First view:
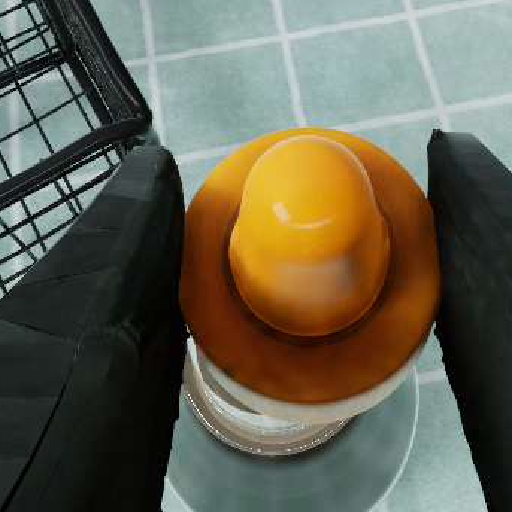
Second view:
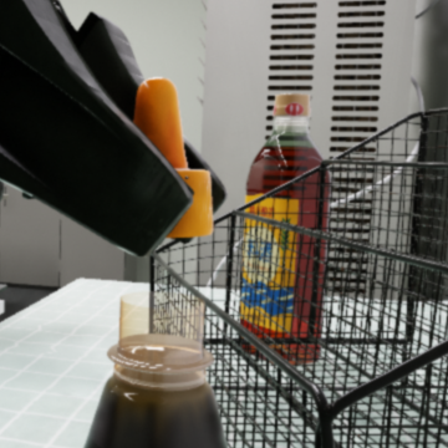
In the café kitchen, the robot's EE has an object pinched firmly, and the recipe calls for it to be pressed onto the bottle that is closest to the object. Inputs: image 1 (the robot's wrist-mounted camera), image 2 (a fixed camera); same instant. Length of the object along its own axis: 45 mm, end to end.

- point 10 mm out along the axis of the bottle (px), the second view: (161, 312)

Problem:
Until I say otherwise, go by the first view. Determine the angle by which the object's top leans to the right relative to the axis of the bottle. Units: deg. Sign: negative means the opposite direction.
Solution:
0

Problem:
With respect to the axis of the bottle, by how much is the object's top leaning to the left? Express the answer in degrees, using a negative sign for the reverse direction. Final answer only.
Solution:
0
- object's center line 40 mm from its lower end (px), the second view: (157, 94)
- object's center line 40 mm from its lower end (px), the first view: (308, 199)
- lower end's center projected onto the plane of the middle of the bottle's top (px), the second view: (153, 348)
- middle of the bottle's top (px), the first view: (275, 337)

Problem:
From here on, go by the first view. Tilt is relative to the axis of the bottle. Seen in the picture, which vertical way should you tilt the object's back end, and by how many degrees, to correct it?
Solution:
Up, 3°

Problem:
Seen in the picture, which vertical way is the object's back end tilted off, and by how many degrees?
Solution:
Down, 3°
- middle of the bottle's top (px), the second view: (160, 344)
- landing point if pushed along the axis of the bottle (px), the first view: (309, 337)
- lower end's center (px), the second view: (157, 233)
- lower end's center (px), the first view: (310, 285)
